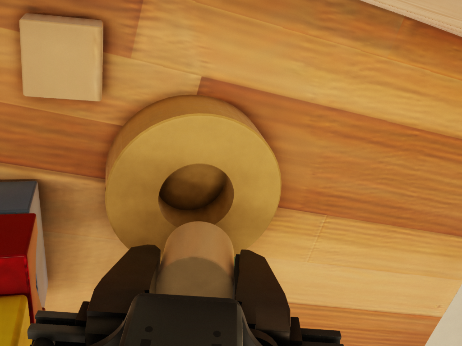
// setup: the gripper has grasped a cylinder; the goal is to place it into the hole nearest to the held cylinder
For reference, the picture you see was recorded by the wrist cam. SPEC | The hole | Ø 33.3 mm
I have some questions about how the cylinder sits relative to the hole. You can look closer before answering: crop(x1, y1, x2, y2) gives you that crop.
crop(110, 60, 360, 310)
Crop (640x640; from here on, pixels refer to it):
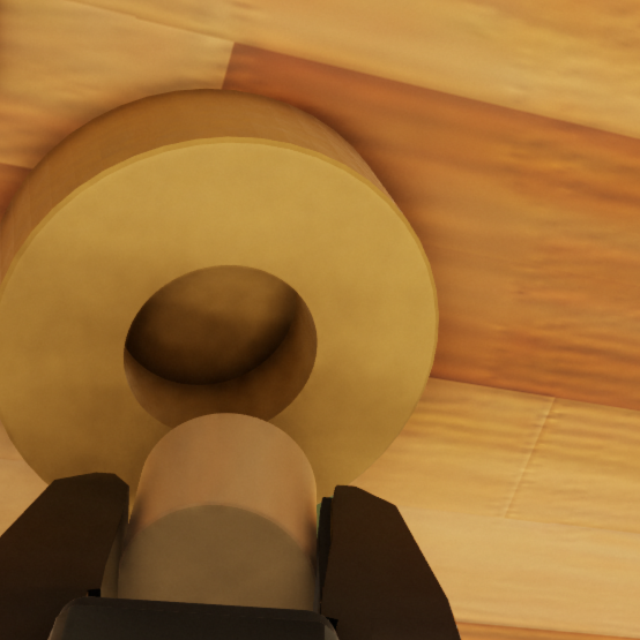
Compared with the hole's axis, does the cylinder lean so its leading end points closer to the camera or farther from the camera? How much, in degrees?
9° farther
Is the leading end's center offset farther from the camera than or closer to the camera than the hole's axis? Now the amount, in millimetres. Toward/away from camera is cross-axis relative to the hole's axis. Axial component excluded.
16.1 mm farther
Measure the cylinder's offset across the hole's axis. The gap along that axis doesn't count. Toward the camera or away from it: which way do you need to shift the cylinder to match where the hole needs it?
Toward
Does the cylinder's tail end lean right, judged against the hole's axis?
no
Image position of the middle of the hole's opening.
[221, 353]
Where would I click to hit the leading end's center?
[228, 490]
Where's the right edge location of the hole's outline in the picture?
[315, 325]
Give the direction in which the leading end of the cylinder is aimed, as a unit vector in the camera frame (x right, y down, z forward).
[0.00, -0.35, 0.94]
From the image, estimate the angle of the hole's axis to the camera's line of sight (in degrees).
31
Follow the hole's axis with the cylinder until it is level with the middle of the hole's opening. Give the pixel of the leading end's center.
[213, 437]
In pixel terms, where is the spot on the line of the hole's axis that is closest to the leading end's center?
[237, 402]
